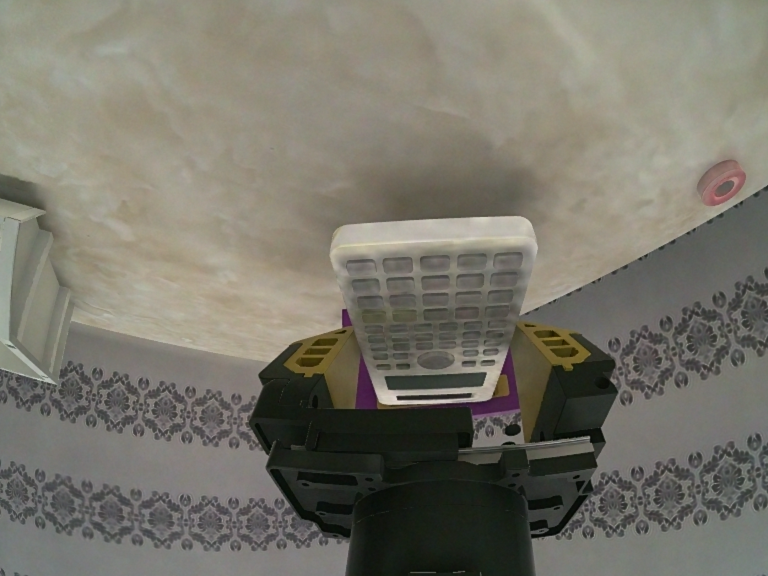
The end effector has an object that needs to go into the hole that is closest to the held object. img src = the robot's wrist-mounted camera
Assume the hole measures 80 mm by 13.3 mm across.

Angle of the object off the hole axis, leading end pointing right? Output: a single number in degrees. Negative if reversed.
-1
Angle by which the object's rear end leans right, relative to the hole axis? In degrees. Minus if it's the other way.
1
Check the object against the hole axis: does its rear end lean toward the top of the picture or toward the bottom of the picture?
Up
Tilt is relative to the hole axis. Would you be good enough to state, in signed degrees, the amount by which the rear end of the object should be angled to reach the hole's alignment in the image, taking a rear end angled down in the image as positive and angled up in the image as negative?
+11°
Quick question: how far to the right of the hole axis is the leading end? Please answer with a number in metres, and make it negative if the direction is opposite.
-0.0057
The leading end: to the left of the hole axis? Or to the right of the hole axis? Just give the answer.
Left
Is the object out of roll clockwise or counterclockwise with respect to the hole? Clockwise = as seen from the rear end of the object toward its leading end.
Clockwise
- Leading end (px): x=435, y=396
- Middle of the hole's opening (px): x=443, y=393
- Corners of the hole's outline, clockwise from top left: x=387, y=389, x=496, y=377, x=498, y=395, x=388, y=407
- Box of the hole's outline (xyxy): [387, 377, 498, 407]
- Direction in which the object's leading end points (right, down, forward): [0.12, 0.60, 0.79]
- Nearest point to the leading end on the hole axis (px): x=443, y=392
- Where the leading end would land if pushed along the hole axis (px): x=435, y=396
